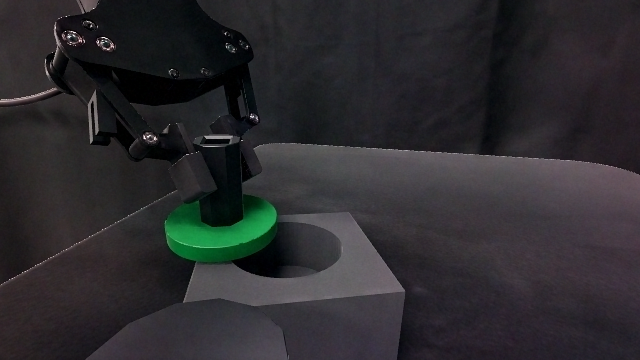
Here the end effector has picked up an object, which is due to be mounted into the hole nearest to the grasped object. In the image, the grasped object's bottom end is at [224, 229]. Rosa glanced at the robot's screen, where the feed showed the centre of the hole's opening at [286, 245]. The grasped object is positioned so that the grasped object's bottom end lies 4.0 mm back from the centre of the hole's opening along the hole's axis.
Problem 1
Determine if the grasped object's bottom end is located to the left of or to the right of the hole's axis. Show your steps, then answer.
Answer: Bottom at [224, 229], hole at [286, 245]
Gap along the axis ≈ 4.0 mm
Pushed straight in, it lands at [224, 236]
Its miss has a component of 61.3 px left
Scale that way ≈ 2.01 px/mm
Offset = 61.3 / 2.01 = 30.5 mm
=> Left
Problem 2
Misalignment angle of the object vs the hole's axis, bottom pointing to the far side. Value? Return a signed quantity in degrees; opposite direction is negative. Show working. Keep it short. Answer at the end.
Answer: If it were straight, the object would be seen about 65° from end-on
It's seen about 59° from end-on
Its tail end leans 65 - 59 = 6° to the near side, so its bottom points to the far side
=> 6
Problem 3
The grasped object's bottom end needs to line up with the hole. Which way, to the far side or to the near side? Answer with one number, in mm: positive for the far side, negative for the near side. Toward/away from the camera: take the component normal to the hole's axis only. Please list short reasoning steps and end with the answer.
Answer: Bottom at [224, 229], hole at [286, 245]
Gap along the axis ≈ 4.0 mm
Pushed straight in, it lands at [224, 236]
Its miss has a component of 12.6 px to the far side
Scale that way ≈ 0.92 px/mm
Offset = 12.6 / 0.92 = 13.7 mm
=> -13.7
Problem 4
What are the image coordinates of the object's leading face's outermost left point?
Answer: [168, 233]
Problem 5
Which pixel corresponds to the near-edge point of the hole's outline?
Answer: [293, 277]
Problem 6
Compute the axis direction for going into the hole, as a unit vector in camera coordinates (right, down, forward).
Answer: [-0.03, 0.96, 0.29]
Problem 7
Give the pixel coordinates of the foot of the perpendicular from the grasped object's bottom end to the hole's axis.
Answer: [286, 238]
